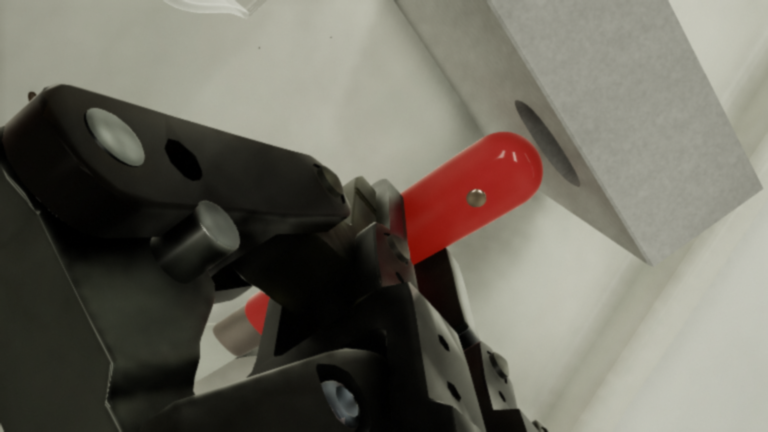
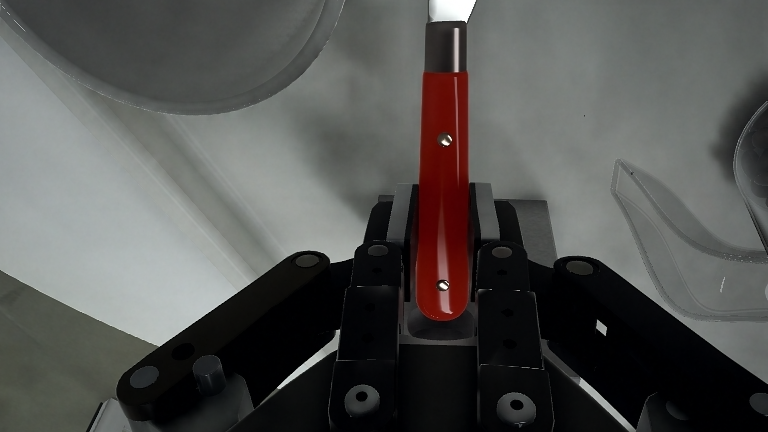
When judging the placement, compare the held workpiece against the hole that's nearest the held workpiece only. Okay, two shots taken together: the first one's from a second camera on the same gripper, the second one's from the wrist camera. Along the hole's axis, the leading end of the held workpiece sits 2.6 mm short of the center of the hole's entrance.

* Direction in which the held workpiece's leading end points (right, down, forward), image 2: [0.02, 0.92, 0.39]
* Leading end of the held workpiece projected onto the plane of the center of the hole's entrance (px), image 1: [546, 143]
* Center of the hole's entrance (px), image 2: [441, 323]
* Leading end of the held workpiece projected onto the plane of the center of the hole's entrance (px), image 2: [441, 322]
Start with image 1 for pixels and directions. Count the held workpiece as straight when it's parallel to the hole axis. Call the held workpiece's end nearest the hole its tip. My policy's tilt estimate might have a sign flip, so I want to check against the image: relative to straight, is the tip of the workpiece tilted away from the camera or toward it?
The tip is tilted toward the camera.
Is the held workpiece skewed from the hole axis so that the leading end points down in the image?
Yes
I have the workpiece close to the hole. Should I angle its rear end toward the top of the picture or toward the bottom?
Bottom
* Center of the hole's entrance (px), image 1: [547, 143]
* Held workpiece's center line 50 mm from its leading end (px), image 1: [365, 255]
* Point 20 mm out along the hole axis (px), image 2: [443, 284]
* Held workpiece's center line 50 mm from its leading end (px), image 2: [443, 185]
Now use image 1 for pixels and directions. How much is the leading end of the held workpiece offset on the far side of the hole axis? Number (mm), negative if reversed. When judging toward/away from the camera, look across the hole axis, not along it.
0.4
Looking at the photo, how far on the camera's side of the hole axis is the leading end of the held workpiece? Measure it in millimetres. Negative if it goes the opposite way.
-0.4
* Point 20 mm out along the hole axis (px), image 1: [475, 196]
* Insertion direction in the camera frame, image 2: [0.02, 0.76, 0.64]
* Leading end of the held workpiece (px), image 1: [536, 150]
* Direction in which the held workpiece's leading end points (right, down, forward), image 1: [0.79, -0.50, -0.35]
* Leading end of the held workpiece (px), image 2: [441, 317]
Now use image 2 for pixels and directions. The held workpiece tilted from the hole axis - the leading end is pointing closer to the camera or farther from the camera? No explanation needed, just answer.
Closer
